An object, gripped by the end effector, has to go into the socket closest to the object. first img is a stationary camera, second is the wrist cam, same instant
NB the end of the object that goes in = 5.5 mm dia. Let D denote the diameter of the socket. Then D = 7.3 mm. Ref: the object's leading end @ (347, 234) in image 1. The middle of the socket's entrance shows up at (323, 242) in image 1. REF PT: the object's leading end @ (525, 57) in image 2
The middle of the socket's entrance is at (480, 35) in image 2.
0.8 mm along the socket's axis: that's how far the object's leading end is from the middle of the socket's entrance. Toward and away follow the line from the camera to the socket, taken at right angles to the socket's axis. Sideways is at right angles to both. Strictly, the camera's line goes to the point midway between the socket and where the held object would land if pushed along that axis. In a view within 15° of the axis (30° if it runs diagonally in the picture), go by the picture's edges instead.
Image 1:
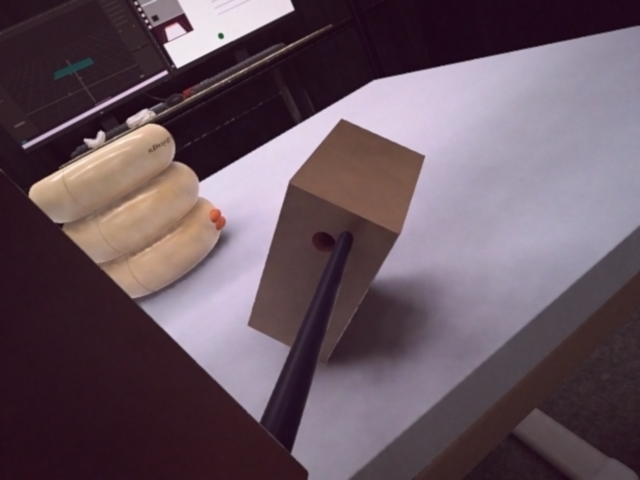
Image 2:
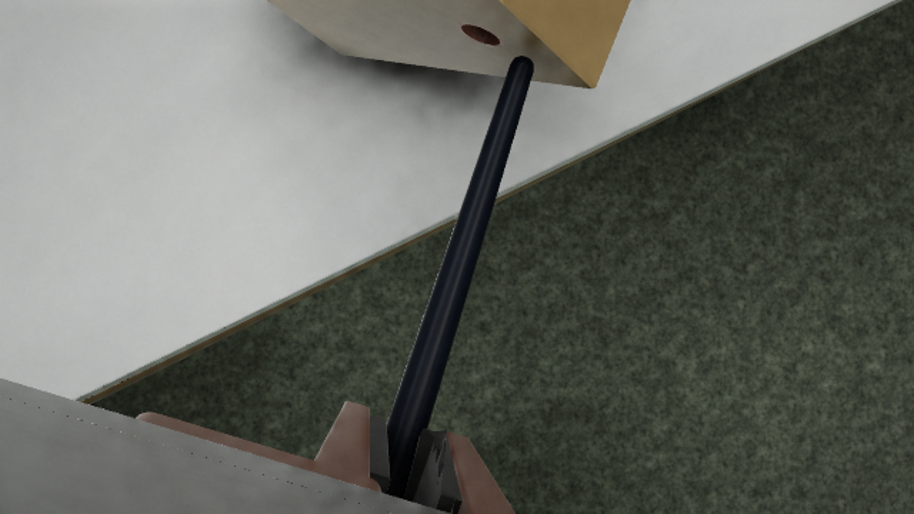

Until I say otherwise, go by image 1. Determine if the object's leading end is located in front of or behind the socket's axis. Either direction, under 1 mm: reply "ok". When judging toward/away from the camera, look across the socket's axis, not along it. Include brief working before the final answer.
Image 1: leading end at (347, 234), socket at (323, 242)
Image 2: leading end at (525, 57), socket at (480, 35)
Let g be the gap along the axis, d the offset away from image 1's camera, and s the offset to the right in image 1
s ≈ 4.9 mm
In image 1 it looks -5.0 mm out along the axis: 0.66 g + 0.75 d - 0.02 s = -5.0
In image 2 it looks 0.5 mm out along the axis: 0.95 g + 0.21 d + 0.24 s = 0.5
Solving: g = 0.9 mm, d = -7.3 mm
Final answer: In front
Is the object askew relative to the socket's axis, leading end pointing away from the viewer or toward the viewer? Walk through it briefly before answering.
Leading end at (347, 234)
50 mm back along its center line: (292, 390)
If it were straight, that would be at (271, 387)
The difference has a component of 6.4 px toward the viewer
At about 2.82 px/mm, that's 6.4 / 2.82 = 2.3 mm
Its rear end leans asin(2.3 / 50) = 3° that way, so its leading end points away from the viewer
Final answer: Away
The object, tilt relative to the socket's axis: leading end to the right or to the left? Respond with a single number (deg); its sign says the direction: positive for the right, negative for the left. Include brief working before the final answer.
Leading end at (347, 234)
50 mm back along its center line: (292, 390)
If it were straight, that would be at (271, 387)
The difference has a component of 19.0 px to the right
At about 5.53 px/mm, that's 19.0 / 5.53 = 3.4 mm
Its rear end leans asin(3.4 / 50) = 4° that way, so its leading end points to the left
Final answer: -4
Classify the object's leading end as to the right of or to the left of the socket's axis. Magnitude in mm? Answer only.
4.9 mm right
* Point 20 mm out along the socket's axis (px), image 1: (298, 287)
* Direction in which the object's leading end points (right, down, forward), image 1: [0.25, -0.57, 0.78]
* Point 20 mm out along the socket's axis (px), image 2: (437, 138)
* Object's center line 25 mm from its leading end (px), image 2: (482, 191)
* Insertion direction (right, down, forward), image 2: [0.38, -0.92, 0.12]
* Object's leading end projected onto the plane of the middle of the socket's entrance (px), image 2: (527, 53)
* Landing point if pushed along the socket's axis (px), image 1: (348, 232)
